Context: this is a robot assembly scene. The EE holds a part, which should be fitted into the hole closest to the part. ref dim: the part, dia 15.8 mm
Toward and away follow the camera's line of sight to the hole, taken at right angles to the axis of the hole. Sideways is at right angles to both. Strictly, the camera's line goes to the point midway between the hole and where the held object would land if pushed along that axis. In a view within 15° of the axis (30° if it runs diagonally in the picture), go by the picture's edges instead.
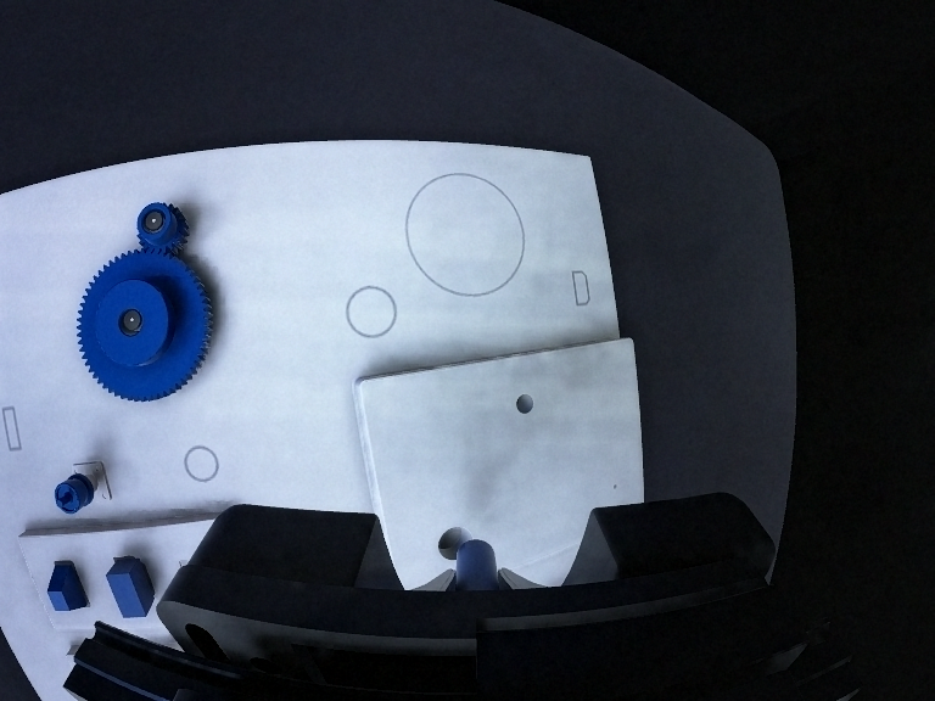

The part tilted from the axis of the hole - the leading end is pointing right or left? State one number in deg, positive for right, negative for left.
17.0
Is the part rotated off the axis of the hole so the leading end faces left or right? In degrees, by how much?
17.0° right
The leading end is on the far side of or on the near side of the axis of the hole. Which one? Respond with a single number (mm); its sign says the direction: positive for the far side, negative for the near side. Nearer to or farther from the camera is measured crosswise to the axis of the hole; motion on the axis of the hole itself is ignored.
-3
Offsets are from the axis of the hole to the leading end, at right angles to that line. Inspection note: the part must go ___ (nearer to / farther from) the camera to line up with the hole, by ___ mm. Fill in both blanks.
Farther from, 3 mm
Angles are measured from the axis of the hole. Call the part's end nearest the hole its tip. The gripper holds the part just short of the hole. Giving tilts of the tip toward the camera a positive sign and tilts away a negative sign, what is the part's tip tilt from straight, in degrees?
-15.9°
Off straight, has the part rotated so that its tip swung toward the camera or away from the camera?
Away from the camera
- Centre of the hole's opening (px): (455, 543)
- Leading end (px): (475, 556)
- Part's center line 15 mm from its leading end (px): (476, 571)
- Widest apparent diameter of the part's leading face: 38 px
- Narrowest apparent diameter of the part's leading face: 33 px
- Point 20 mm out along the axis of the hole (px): (473, 560)
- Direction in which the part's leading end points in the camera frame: [0.00, 0.04, 1.00]
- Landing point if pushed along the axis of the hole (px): (455, 537)
